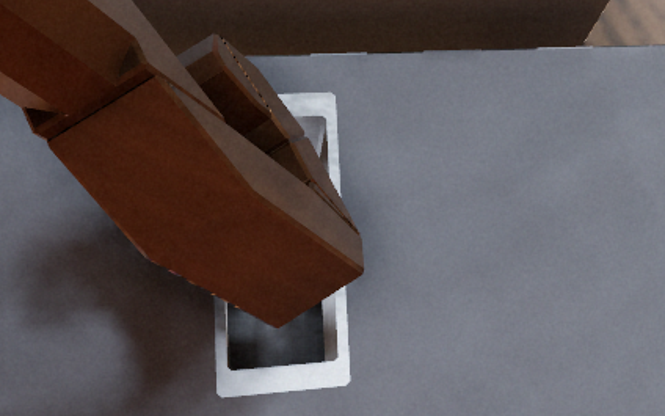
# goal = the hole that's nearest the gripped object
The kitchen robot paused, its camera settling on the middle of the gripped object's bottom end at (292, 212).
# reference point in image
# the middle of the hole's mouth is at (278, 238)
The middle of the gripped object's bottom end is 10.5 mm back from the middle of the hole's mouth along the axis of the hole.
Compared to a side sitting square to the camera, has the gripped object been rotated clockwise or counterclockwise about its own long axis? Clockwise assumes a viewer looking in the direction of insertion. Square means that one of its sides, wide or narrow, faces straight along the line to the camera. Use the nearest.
Clockwise

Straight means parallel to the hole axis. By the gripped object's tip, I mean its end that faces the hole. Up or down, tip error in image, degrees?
Down 4.4°

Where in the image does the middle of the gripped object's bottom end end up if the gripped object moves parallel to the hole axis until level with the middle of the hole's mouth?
(289, 239)

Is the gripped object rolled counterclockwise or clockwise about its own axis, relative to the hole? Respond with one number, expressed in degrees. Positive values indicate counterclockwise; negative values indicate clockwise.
24.2

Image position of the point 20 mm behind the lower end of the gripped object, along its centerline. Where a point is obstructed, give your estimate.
(170, 125)

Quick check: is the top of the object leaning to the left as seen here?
Yes.

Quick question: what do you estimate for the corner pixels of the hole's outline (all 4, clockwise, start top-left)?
(219, 119), (326, 115), (338, 360), (227, 371)

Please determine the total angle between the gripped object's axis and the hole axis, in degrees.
26.4
